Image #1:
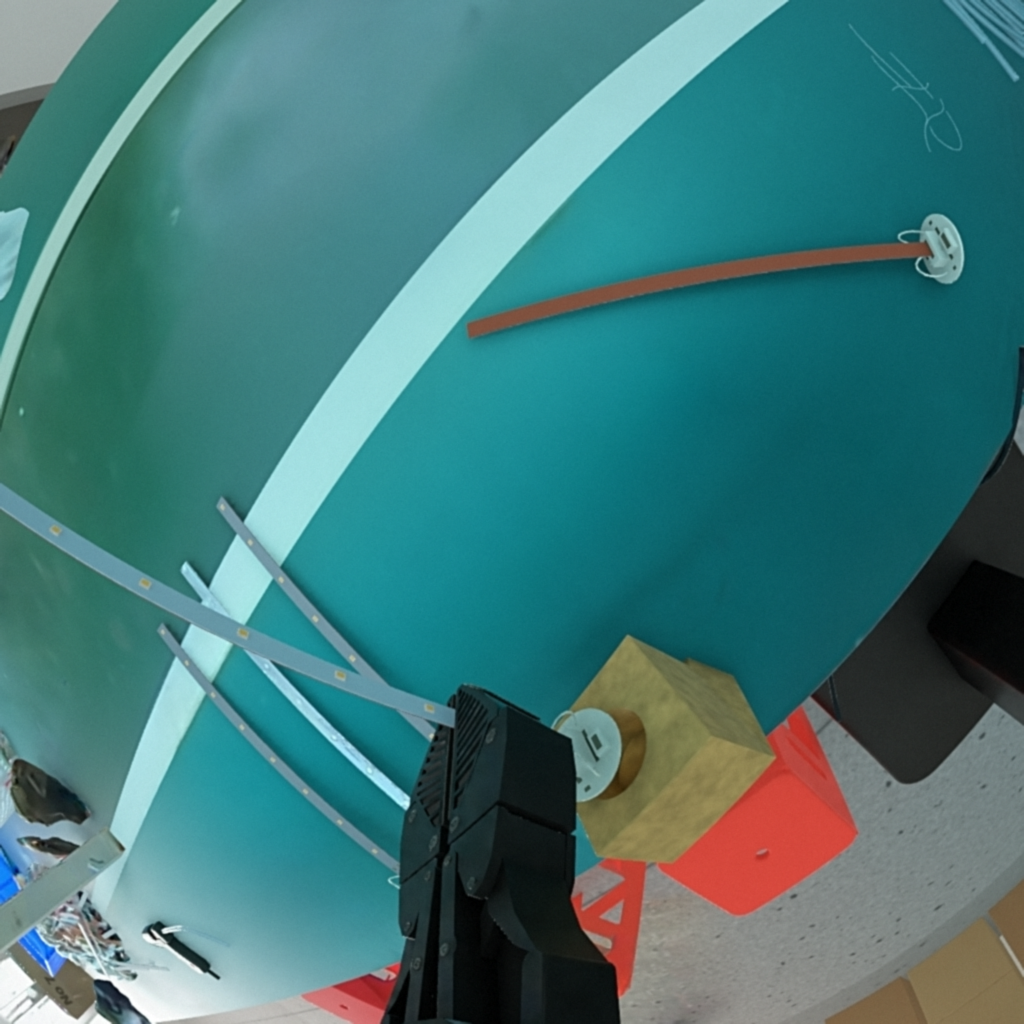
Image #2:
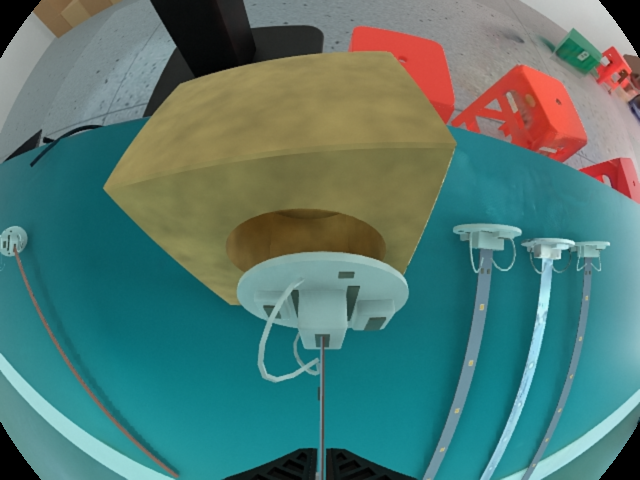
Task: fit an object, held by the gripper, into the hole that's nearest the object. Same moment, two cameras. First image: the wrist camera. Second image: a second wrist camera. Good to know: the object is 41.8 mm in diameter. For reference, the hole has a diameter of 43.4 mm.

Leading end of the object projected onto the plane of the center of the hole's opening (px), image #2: (321, 257)
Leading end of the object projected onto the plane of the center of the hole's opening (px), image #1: (603, 760)
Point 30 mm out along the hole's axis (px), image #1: (557, 736)
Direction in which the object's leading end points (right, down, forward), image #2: [0.01, -0.80, 0.60]
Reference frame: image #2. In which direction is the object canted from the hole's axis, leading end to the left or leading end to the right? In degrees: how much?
1° right
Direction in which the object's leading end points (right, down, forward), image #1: [0.77, 0.46, 0.43]
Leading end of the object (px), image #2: (322, 297)
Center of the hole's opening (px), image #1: (609, 753)
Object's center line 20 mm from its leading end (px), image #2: (322, 378)
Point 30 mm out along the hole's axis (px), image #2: (304, 372)
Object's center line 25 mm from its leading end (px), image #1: (542, 744)
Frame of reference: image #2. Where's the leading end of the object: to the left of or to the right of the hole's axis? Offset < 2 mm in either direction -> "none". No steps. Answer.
Right
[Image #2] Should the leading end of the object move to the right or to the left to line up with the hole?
Left
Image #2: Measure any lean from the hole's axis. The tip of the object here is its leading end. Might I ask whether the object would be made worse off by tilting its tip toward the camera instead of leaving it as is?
No
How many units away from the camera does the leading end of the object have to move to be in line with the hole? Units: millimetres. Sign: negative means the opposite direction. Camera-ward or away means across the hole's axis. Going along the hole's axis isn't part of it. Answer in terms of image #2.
0.8
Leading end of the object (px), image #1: (584, 755)
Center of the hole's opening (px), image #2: (305, 258)
